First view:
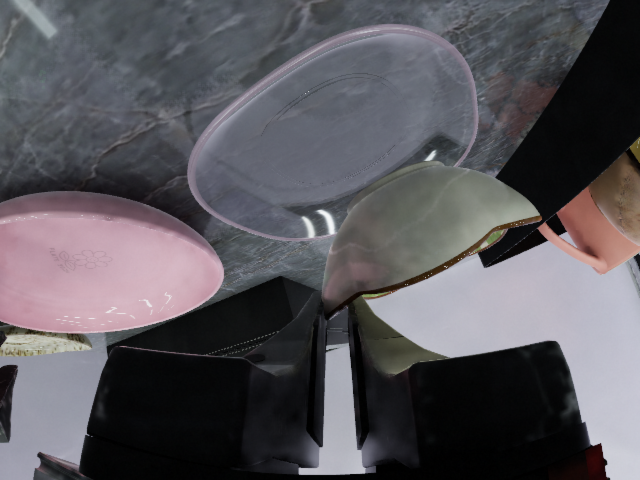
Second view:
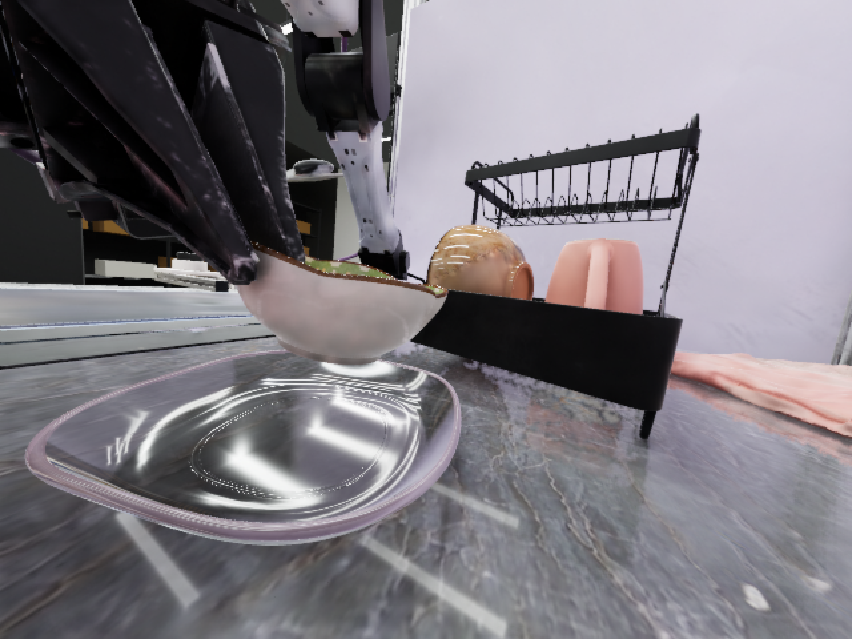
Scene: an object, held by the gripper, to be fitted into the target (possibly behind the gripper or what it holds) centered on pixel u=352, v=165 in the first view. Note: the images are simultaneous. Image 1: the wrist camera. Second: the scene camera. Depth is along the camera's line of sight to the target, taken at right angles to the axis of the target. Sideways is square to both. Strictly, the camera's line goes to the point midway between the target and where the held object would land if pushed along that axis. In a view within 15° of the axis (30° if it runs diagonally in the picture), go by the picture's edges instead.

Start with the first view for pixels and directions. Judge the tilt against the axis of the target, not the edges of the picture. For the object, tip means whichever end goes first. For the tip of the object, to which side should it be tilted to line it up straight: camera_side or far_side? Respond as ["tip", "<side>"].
["tip", "far_side"]
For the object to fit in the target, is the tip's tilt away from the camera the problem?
No
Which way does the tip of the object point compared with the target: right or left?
Left
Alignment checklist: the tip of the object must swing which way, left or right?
right
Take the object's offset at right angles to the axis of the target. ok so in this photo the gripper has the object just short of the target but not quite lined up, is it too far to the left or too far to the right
too far to the right
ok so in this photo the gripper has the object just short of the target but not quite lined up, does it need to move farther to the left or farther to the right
farther to the left
